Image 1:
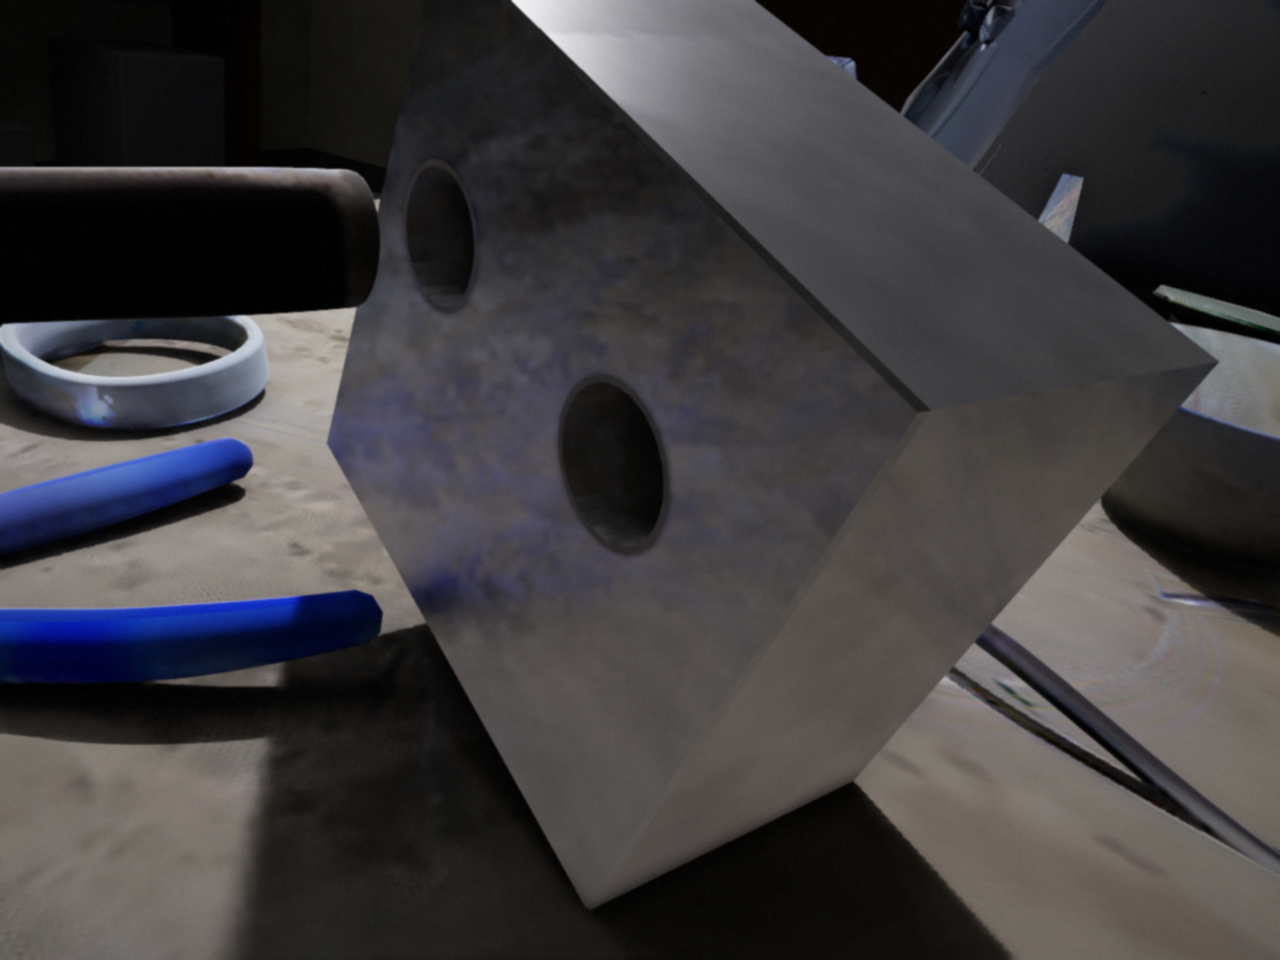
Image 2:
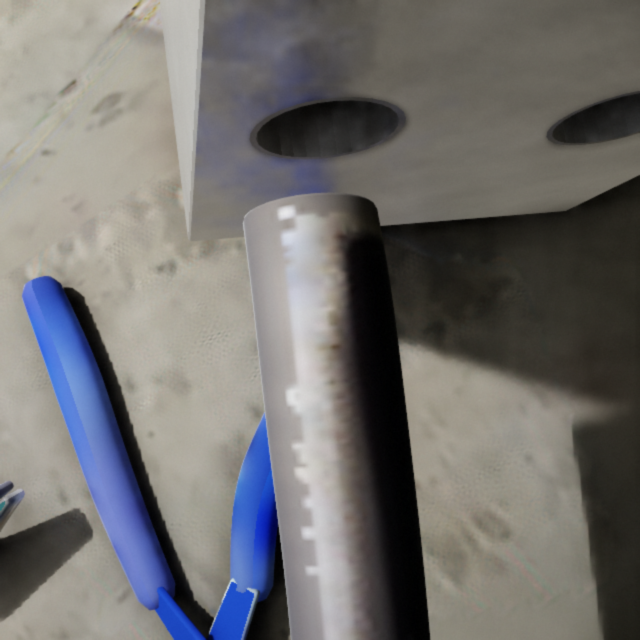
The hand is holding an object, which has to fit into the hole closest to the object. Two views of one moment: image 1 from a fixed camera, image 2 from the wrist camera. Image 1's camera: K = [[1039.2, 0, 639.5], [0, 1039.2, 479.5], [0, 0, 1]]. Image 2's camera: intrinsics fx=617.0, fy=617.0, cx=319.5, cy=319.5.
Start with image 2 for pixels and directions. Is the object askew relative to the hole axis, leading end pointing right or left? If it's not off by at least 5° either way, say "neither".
neither
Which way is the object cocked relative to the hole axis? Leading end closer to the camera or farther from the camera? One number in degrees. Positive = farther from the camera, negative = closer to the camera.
-1.0
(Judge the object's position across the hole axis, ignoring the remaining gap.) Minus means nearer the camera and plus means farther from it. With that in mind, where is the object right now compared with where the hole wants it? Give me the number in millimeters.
+1.5 mm
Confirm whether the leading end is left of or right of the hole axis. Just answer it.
left
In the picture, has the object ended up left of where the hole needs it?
Yes
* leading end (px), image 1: [356, 239]
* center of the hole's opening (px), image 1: [438, 237]
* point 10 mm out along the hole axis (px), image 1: [369, 238]
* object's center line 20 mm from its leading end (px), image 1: [201, 242]
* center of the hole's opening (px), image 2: [327, 132]
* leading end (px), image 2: [309, 210]
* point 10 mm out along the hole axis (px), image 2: [338, 203]
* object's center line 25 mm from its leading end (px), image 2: [332, 393]
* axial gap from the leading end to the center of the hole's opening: 10.0 mm
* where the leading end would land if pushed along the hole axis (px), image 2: [299, 140]
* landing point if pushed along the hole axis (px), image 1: [423, 239]
